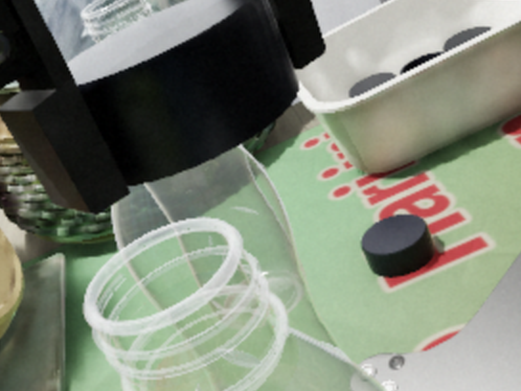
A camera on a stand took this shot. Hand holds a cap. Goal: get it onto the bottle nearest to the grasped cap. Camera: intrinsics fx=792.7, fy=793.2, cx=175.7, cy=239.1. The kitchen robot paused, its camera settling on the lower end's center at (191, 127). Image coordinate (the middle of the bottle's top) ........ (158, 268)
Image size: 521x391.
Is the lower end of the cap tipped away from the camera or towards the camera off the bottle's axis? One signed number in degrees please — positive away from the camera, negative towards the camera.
-4
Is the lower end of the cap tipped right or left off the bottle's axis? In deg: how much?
left, 2°
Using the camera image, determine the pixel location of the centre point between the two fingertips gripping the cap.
(193, 113)
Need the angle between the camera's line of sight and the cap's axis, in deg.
74°
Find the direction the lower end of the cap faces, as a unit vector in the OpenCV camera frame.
[0.40, 0.83, 0.39]
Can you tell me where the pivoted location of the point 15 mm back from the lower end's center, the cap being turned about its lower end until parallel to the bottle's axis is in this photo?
(154, 52)
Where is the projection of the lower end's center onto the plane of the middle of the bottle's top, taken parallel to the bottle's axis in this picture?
(241, 226)
